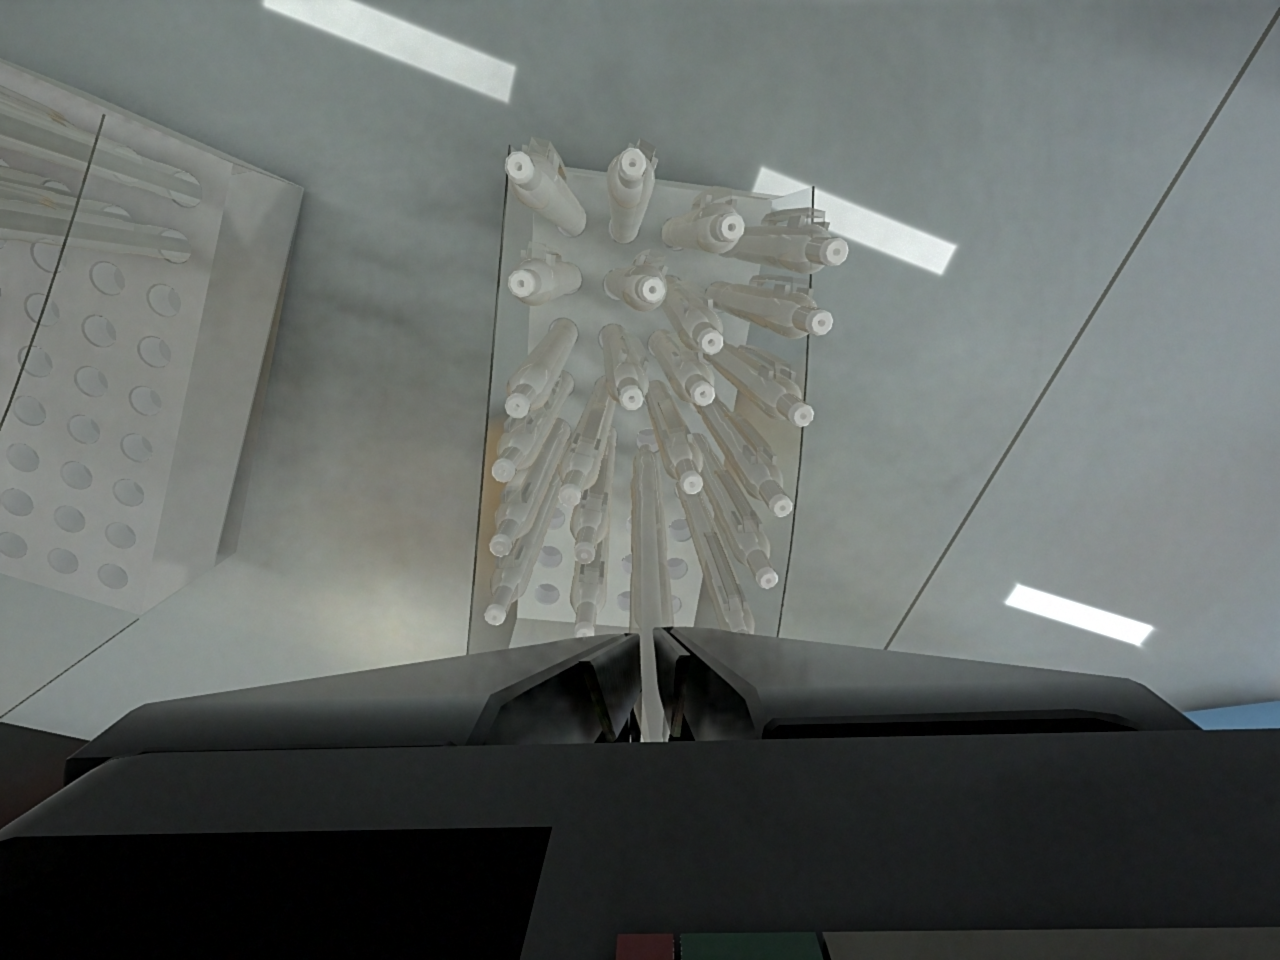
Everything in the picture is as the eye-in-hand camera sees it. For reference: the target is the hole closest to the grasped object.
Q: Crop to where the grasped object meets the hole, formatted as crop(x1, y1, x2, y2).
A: crop(590, 390, 690, 490)
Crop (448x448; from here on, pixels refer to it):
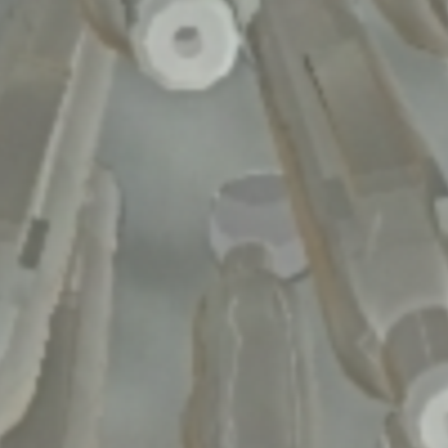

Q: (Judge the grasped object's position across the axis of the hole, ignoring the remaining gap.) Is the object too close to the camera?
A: No.

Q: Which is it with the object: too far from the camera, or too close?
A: Too far from the camera, 1.7 mm.

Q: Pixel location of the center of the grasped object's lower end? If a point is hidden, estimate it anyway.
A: (249, 260)

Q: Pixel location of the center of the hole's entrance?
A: (266, 230)

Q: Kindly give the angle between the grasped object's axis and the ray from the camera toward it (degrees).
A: 20°

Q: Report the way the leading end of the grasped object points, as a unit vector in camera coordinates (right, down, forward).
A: [0.00, -0.39, 0.92]

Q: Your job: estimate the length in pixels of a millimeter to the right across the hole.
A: 12.1

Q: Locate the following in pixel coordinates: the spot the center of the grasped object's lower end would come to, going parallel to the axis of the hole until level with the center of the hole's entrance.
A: (249, 251)

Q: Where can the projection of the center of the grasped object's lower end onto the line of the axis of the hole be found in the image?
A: (267, 239)
